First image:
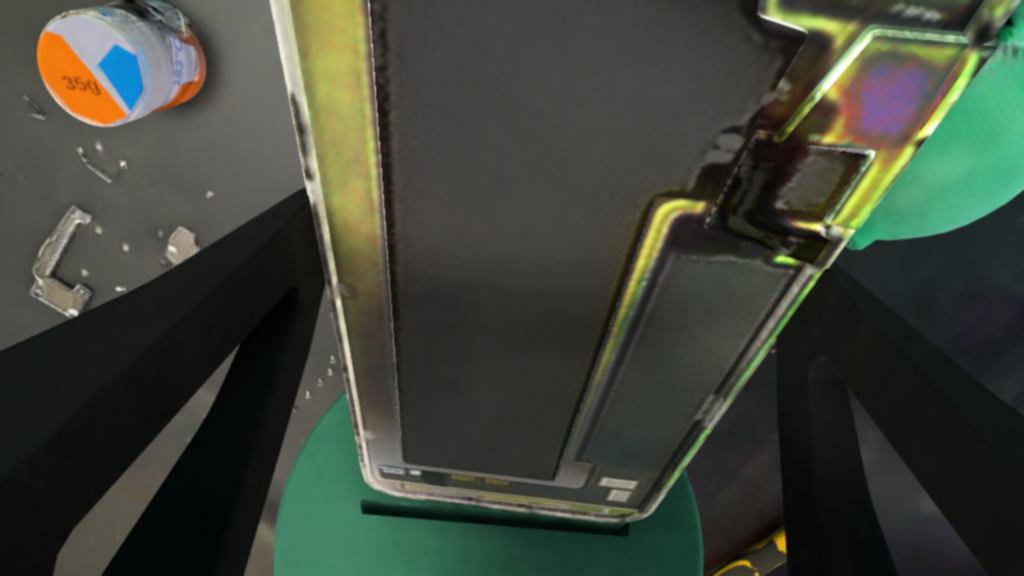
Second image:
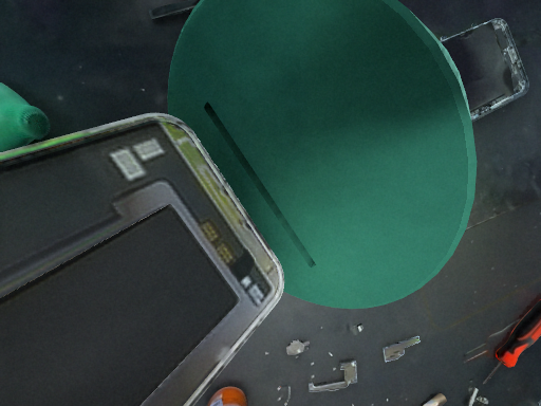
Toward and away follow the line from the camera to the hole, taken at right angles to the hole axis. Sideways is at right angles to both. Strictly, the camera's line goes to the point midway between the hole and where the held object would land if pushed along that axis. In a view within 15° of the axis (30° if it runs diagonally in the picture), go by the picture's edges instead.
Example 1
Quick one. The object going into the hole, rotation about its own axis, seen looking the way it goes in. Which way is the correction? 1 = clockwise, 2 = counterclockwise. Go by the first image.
2
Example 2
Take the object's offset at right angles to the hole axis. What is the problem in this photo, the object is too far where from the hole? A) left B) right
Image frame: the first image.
B
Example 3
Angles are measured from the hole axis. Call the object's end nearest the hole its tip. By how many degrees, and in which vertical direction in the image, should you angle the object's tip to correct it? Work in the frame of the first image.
7° up
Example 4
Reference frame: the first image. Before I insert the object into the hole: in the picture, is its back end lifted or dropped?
Lifted
